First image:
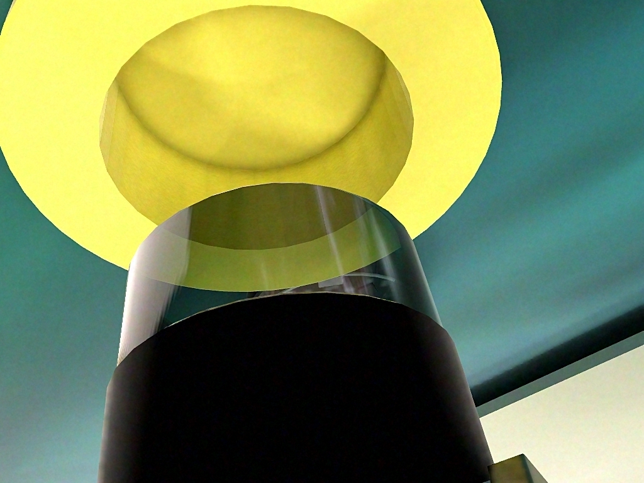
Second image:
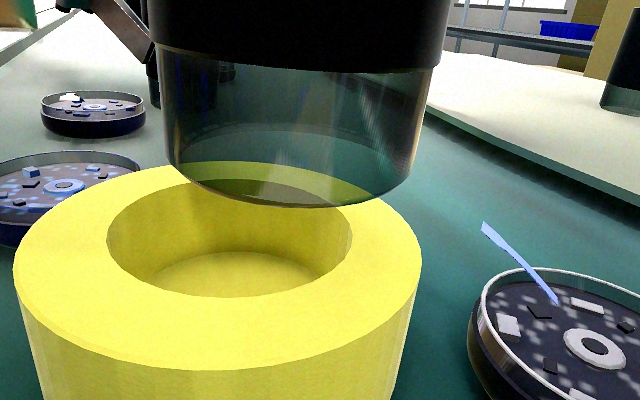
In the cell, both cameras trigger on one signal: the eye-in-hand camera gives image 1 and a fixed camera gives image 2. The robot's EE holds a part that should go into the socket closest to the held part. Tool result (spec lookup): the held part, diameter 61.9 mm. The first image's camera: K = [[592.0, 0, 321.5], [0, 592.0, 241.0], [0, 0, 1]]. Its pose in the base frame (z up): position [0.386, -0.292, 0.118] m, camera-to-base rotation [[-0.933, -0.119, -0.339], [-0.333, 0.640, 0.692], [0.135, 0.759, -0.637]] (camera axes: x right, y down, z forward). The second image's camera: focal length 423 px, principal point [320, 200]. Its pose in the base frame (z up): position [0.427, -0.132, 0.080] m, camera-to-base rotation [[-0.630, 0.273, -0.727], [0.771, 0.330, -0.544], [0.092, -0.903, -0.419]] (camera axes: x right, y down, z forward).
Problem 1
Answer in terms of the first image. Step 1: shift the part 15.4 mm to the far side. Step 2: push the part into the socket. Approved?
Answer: Not yet. That move goes the wrong way. Shift the part 15.4 mm to the near side. Then push it straight in.
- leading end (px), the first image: [275, 276]
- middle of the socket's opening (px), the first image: [262, 151]
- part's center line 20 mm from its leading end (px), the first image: [284, 360]
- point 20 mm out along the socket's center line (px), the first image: [269, 220]
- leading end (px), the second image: [291, 160]
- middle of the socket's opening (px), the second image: [236, 223]
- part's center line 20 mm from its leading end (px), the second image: [296, 78]
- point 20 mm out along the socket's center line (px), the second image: [236, 156]
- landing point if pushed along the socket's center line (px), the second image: [286, 237]
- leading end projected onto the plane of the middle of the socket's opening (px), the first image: [267, 201]
